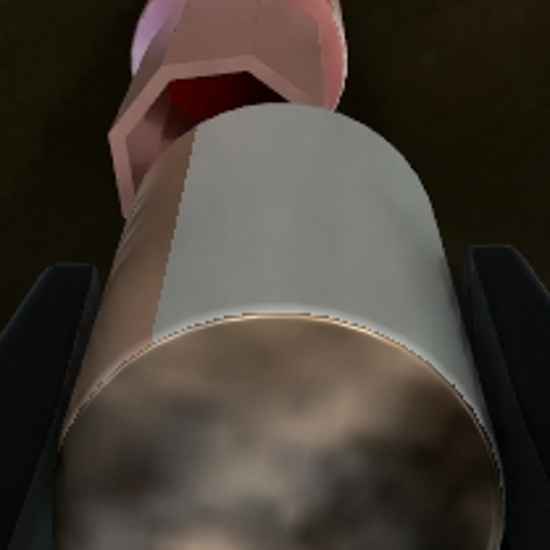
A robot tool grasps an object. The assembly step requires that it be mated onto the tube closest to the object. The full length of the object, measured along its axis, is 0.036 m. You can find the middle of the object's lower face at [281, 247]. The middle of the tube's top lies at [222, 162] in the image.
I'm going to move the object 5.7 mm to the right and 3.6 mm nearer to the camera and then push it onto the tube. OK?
Not yet. That move goes the wrong way. Shift the object 5.7 mm to the left and 3.6 mm nearer to the camera. Then slide it straight on.
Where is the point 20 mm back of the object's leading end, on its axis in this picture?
[279, 372]
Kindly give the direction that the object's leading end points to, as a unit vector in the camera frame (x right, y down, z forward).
[-0.01, -0.27, 0.96]
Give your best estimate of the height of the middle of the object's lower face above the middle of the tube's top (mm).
9.2 mm
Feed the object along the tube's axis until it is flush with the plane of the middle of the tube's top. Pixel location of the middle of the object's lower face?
[282, 205]
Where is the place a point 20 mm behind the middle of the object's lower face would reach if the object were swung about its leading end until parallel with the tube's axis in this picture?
[278, 369]
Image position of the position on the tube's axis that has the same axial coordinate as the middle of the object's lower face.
[216, 201]
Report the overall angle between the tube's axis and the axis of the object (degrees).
1 degree
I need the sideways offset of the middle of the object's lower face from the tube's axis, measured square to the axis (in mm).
6.8 mm
